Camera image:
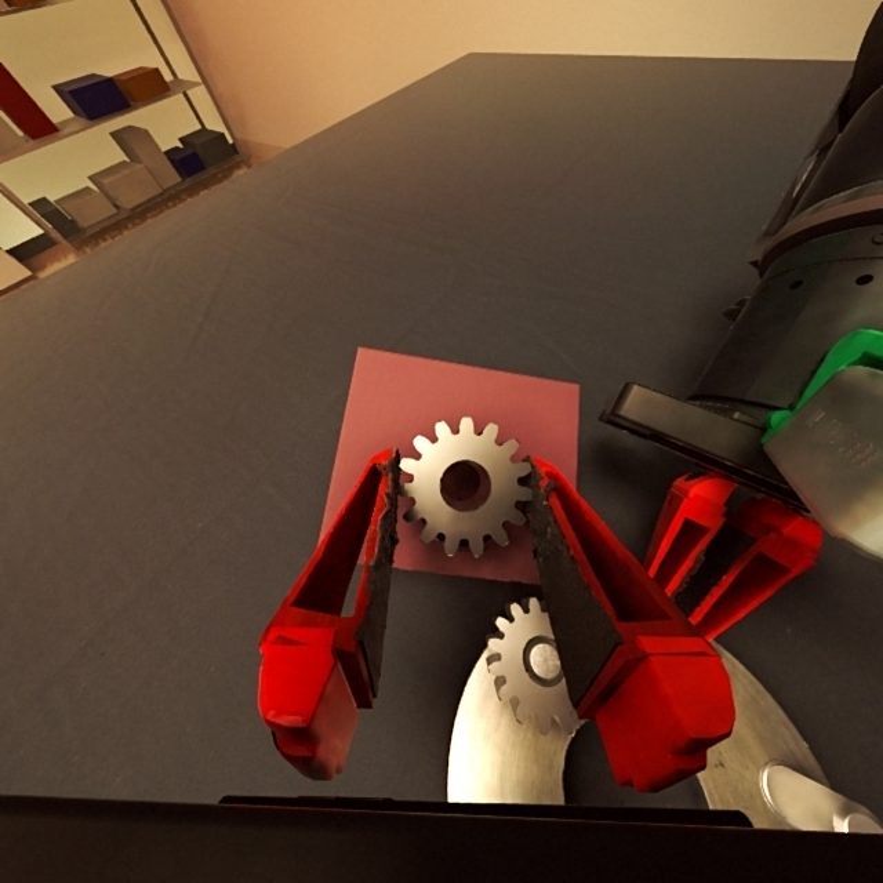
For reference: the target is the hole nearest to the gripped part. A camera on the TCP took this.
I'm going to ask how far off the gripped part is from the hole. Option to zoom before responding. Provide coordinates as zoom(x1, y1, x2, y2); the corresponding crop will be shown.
zoom(370, 390, 580, 600)
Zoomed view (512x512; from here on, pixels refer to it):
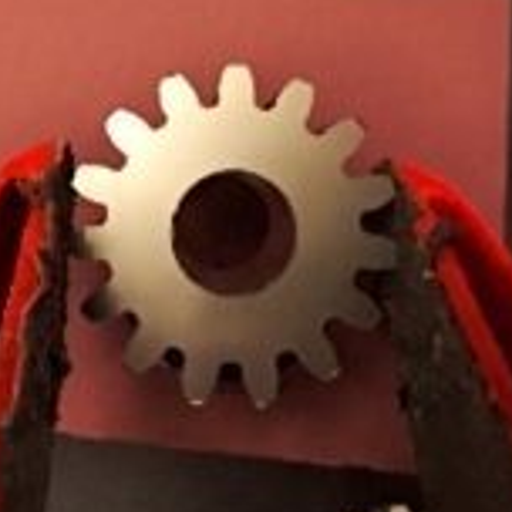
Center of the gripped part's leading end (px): (221, 221)
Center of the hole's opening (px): (247, 258)
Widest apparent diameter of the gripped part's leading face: 269 px
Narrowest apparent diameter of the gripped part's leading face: 265 px
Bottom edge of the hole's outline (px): (250, 397)
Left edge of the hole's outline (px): (115, 258)
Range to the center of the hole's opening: 12.6 cm
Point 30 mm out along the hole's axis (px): (296, 253)
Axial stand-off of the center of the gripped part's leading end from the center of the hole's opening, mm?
Unclear from nearly end-on: about 1 to 14 mm. A look from the side would settle it.
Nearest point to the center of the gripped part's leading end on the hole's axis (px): (257, 257)
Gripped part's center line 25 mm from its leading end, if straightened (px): (256, 207)
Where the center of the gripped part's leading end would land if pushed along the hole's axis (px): (213, 224)
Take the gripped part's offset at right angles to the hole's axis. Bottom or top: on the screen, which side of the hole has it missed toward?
top
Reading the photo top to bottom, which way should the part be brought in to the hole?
Toward the bottom
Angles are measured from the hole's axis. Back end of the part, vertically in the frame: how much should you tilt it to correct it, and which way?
7°, up
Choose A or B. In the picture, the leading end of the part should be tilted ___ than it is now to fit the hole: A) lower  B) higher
A
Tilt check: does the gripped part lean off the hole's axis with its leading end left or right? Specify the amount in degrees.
Right, 7°
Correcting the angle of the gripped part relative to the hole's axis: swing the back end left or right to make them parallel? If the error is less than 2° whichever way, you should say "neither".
Right
